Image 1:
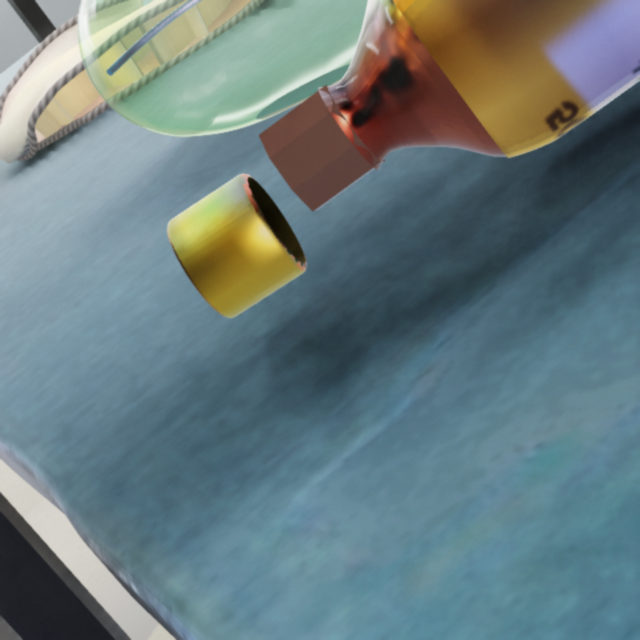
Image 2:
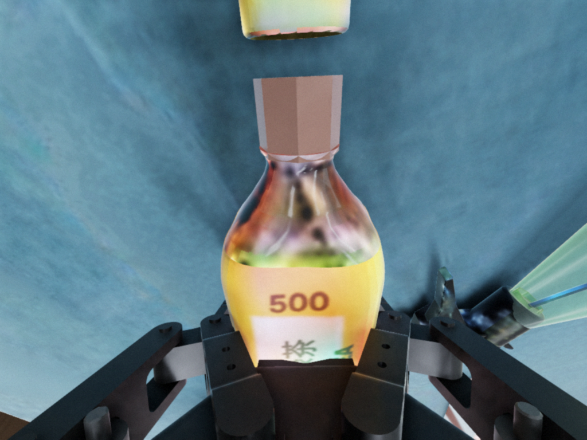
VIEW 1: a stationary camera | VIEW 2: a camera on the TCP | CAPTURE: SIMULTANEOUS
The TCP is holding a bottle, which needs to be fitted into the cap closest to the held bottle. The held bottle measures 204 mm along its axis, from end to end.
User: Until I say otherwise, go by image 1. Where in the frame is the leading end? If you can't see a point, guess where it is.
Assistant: (289, 172)
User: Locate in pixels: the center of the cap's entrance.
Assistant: (276, 220)
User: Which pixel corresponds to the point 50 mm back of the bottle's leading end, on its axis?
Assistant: (435, 64)
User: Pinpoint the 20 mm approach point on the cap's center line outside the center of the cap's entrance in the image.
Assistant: (336, 181)
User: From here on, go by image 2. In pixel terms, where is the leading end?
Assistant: (297, 76)
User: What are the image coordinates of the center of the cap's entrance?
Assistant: (295, 36)
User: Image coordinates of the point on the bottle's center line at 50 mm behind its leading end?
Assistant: (301, 217)
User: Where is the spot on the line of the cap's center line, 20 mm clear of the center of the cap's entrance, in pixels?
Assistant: (298, 104)
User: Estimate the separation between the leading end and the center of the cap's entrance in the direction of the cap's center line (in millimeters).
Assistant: 10.7 mm
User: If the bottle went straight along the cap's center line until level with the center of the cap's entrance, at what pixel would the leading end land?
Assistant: (295, 33)
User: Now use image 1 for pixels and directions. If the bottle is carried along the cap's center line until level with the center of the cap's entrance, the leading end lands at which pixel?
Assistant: (257, 193)
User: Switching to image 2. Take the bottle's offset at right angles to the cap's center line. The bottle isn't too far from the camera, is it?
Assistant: No, it isn't.
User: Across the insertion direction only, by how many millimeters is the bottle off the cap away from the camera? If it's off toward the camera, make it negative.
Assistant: -9.6 mm
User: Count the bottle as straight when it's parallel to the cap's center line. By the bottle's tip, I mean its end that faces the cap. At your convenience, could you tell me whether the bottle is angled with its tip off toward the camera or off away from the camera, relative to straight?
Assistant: Away
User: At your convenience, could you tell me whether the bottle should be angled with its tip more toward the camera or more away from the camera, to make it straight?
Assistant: Toward
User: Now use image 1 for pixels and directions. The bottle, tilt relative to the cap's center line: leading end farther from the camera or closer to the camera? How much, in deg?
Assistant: farther, 2°
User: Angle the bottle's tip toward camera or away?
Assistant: toward
